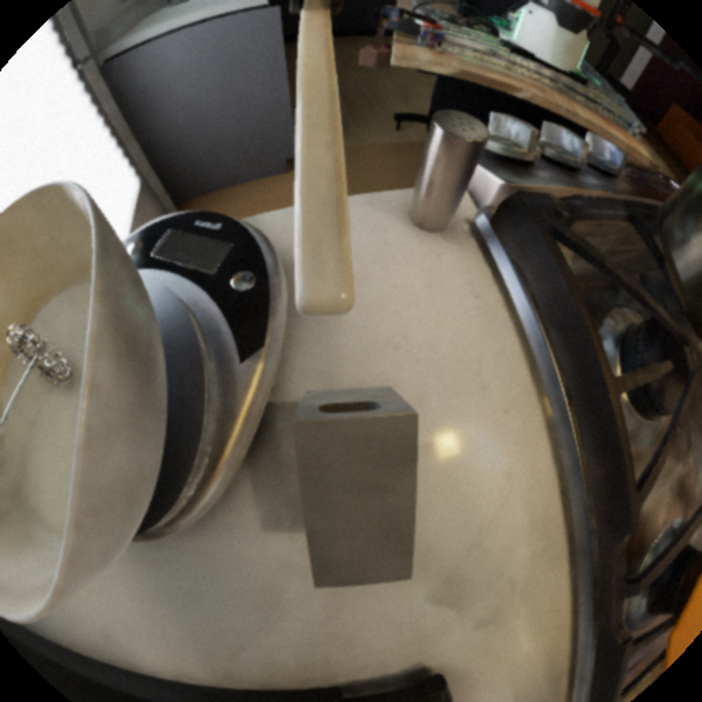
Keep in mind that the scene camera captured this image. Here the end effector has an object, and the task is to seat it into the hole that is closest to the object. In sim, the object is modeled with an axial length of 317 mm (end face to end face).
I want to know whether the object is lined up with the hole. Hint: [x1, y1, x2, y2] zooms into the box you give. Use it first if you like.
[140, 100, 540, 500]
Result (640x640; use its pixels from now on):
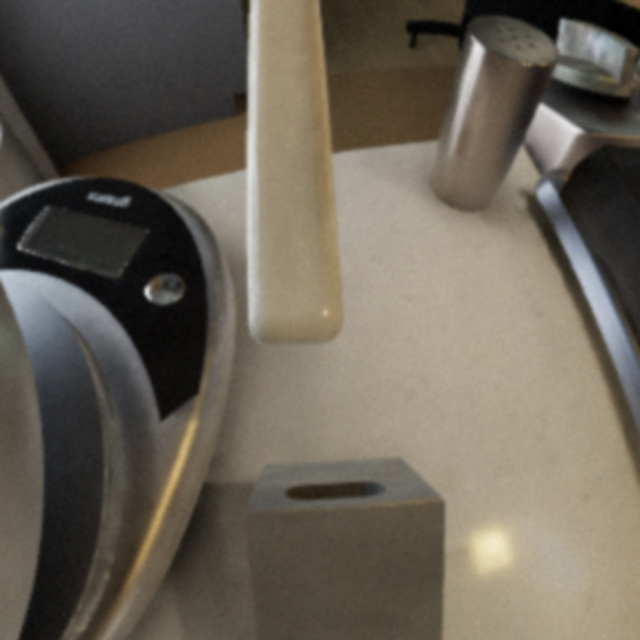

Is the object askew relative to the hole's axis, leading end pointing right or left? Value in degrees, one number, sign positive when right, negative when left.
1

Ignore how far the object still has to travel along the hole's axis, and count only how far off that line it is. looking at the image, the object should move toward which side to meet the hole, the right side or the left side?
the right side

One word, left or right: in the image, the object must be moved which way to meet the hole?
right

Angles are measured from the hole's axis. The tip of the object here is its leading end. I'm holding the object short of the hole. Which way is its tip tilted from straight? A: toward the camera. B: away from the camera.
A

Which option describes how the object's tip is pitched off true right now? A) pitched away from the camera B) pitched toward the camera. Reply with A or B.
B

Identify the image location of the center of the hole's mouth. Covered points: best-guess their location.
[335, 490]

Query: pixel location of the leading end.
[297, 344]

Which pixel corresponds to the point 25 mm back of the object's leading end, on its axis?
[290, 203]

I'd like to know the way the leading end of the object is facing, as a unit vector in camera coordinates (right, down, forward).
[0.07, 0.99, -0.09]

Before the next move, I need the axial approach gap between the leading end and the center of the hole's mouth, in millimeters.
24

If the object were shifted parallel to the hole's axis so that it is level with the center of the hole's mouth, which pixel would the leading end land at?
[305, 492]

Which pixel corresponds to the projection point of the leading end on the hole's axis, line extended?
[328, 342]

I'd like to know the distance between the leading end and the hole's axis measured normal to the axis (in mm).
5
